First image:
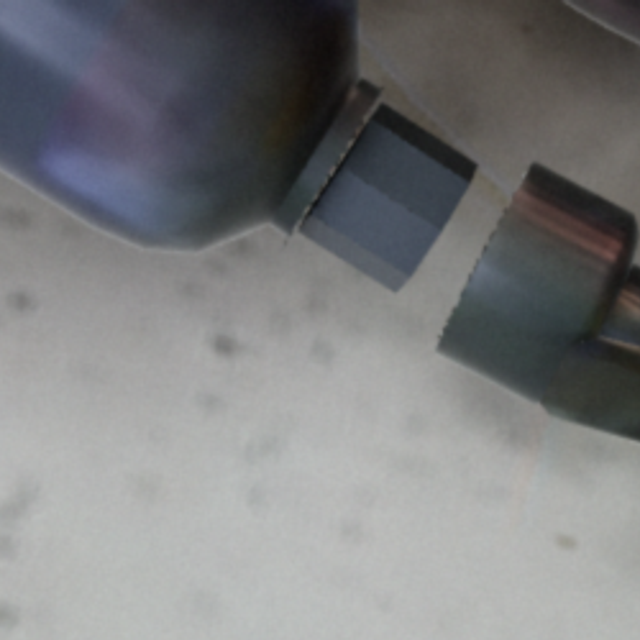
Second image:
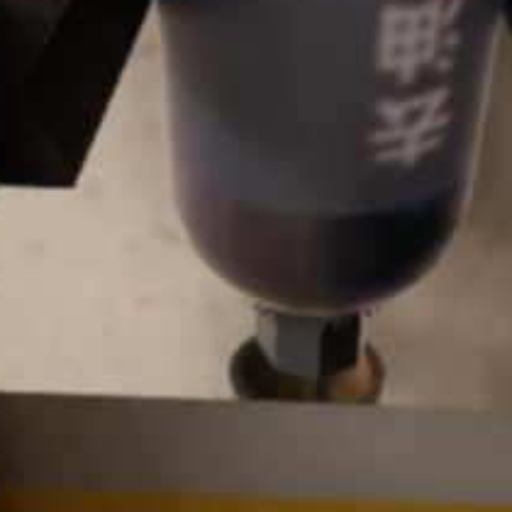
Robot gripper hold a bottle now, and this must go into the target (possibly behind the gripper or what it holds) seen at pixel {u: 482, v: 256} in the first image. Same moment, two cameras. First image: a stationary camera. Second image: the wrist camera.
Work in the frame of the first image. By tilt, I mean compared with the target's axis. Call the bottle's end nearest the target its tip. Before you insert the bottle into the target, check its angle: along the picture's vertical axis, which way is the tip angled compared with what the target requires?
Down
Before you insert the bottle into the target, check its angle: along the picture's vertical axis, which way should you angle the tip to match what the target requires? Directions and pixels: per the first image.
Up
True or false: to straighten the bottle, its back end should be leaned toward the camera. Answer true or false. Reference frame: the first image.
false
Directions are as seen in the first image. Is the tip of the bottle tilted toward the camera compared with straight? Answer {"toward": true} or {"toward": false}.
{"toward": false}
